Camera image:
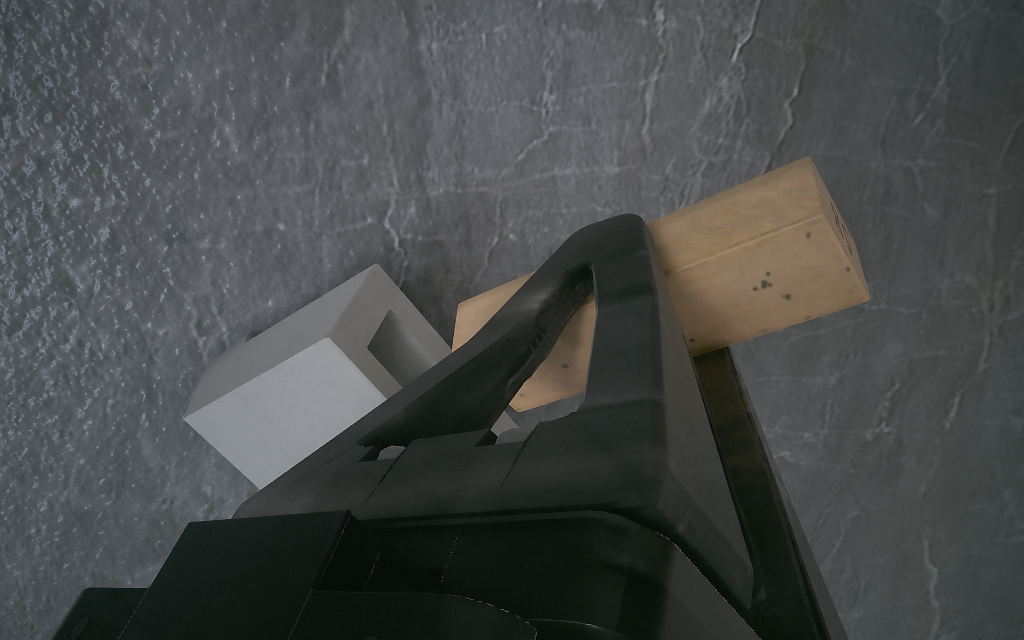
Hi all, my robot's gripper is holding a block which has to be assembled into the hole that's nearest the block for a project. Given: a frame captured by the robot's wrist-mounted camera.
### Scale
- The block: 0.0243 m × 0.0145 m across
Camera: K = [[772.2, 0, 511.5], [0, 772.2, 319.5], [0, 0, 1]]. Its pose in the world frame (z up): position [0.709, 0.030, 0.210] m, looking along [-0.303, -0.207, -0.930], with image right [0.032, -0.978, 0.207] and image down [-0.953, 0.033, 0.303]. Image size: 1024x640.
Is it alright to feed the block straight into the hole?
Not yet. Tilt the block's back end 4° up in the image, pivoting on its leading end. Turn it 17° clockwise, as seen from its back end. Move the block 5.5 mm up in the image and 1.9 mm toward the camera. Then guide it straight in.
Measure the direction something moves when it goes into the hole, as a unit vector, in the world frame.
[-0.54, 0.68, -0.49]
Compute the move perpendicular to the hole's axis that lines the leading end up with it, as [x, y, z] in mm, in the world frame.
[4.7, 3.4, -0.6]
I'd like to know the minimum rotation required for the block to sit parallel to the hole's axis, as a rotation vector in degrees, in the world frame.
[1, 3, 3]
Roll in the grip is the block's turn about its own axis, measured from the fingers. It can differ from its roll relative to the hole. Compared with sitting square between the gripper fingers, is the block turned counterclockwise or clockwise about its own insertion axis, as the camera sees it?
Counterclockwise
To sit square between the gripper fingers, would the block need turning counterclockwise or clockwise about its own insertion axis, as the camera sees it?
Clockwise
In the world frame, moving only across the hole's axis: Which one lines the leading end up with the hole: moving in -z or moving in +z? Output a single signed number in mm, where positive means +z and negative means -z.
-0.6
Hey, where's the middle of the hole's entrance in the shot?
(414, 367)
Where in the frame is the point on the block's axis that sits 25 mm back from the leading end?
(587, 322)
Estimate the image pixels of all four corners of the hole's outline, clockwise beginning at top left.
(389, 308), (456, 384), (439, 427), (366, 348)
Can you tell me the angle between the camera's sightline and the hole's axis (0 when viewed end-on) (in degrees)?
53°
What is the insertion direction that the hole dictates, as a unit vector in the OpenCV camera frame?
[-0.79, 0.39, 0.48]
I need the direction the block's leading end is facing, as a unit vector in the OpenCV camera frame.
[-0.81, 0.32, 0.49]
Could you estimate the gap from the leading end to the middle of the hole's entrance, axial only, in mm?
17.4 mm
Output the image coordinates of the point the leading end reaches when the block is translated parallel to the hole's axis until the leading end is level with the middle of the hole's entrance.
(429, 387)
